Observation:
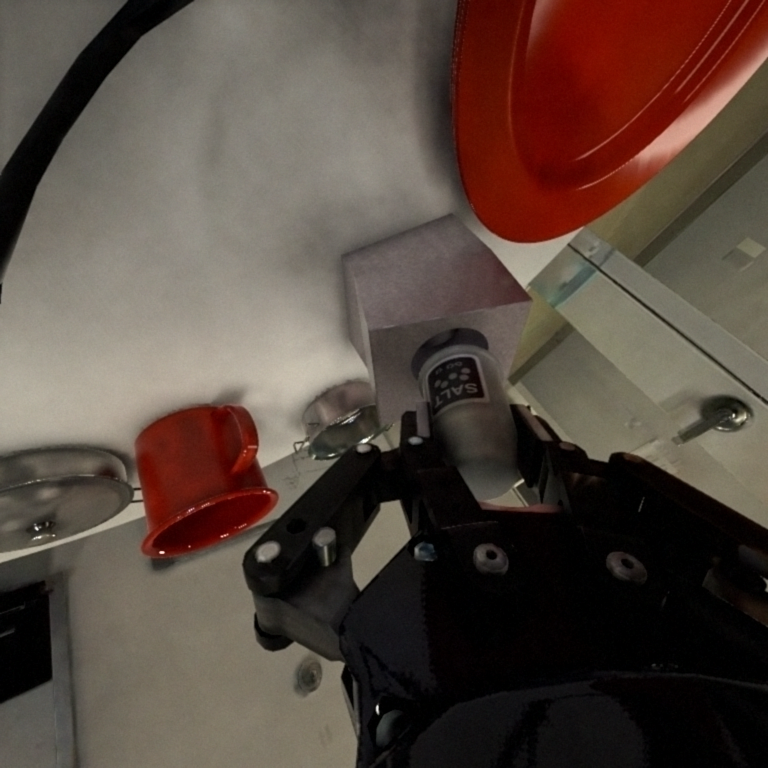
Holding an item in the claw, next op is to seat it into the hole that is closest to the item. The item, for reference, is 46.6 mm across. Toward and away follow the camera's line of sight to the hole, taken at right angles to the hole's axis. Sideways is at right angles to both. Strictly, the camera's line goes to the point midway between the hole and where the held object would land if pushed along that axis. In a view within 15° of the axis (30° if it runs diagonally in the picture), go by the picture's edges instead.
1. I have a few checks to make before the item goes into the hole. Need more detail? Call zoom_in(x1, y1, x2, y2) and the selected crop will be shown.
zoom_in(290, 260, 580, 550)
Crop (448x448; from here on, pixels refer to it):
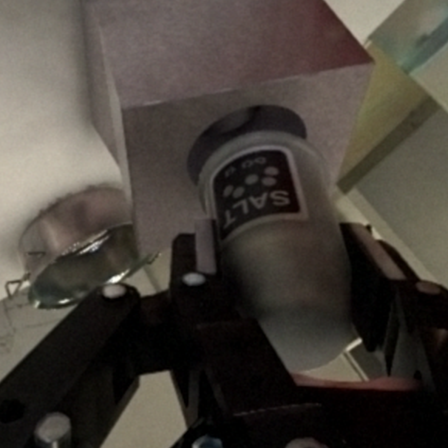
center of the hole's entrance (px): (246, 153)
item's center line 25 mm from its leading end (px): (271, 228)
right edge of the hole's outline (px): (305, 126)
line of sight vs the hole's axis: 50 deg
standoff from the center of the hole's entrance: 17 mm
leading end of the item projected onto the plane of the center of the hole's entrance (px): (247, 152)
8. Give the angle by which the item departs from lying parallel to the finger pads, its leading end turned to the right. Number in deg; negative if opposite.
0
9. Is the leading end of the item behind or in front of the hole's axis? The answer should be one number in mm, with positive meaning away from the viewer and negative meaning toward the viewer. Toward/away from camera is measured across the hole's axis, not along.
0
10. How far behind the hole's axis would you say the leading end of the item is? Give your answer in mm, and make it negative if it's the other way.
0
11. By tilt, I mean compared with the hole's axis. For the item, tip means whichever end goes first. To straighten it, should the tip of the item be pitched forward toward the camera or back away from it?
The tip should be pitched forward toward the camera.
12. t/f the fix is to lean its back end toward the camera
false
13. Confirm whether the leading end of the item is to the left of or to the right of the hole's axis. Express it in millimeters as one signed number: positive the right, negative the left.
0
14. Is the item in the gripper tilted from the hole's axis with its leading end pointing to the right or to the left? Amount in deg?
7 deg right
